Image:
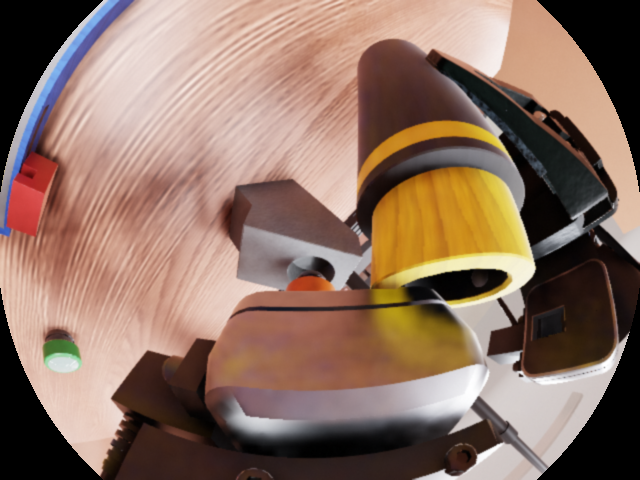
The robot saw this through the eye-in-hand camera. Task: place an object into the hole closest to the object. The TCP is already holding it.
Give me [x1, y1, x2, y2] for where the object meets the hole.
[270, 200, 370, 300]
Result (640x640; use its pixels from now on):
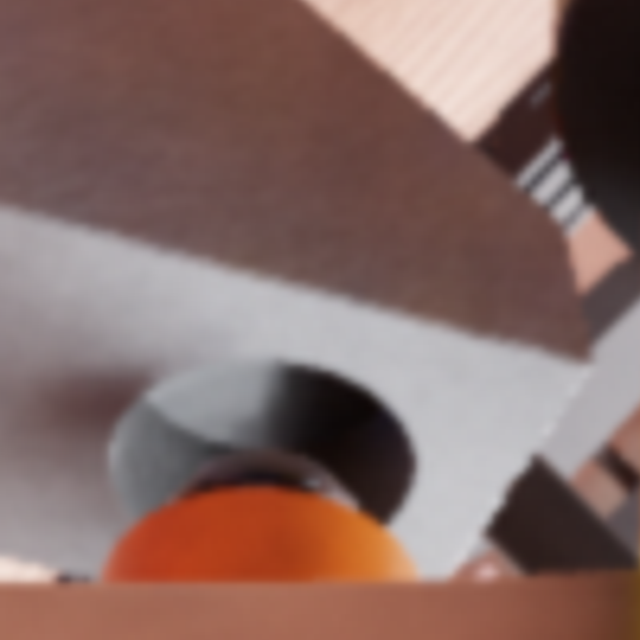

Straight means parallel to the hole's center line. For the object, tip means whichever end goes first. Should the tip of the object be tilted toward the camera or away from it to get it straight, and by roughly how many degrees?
Toward the camera, 6°

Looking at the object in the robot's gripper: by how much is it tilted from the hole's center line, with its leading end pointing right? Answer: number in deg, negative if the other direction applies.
0
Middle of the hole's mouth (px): (262, 470)
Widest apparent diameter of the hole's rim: 306 px
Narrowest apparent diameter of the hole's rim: 205 px
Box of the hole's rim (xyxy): [109, 360, 415, 565]
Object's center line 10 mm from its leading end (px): (260, 579)
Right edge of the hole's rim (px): (415, 475)
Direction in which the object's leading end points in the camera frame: [-0.02, -0.55, 0.84]
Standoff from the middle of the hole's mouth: 5.7 mm
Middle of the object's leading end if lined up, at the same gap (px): (260, 510)
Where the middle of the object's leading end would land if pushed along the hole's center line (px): (263, 471)
